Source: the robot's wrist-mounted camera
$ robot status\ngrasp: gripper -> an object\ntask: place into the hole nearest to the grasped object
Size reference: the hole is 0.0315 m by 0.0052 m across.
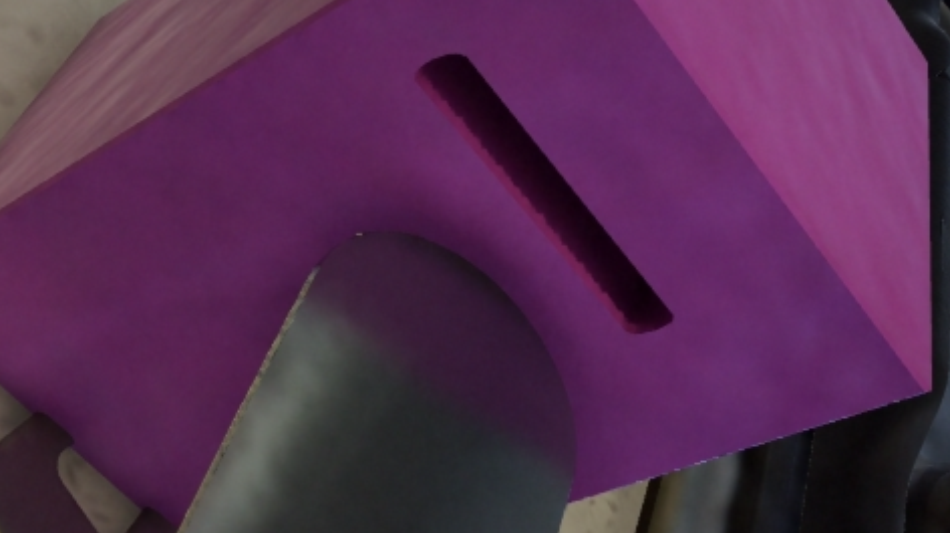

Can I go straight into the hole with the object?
Not yet. Tilt the object's tail end 2.1° right, pivoting on its leading end. Turn it 8.9° clockwise, as seen from its tail end. Move the object 0.0028 m right and 0.0061 m towards the camera. Then slide it straight in.
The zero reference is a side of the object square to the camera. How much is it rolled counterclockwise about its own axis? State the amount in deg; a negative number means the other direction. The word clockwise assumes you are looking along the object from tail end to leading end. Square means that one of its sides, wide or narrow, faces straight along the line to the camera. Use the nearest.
-27.5
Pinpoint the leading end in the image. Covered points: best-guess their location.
(487, 281)
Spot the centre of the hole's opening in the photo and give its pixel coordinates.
(549, 202)
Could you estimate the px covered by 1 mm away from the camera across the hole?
9.4
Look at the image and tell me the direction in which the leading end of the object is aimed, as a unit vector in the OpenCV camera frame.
[0.28, -0.64, 0.72]
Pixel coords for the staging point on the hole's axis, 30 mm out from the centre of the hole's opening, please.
(463, 481)
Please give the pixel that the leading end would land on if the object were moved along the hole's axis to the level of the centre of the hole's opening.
(499, 244)
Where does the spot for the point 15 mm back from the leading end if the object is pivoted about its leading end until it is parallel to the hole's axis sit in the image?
(442, 414)
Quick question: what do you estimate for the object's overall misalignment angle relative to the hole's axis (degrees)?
2.6
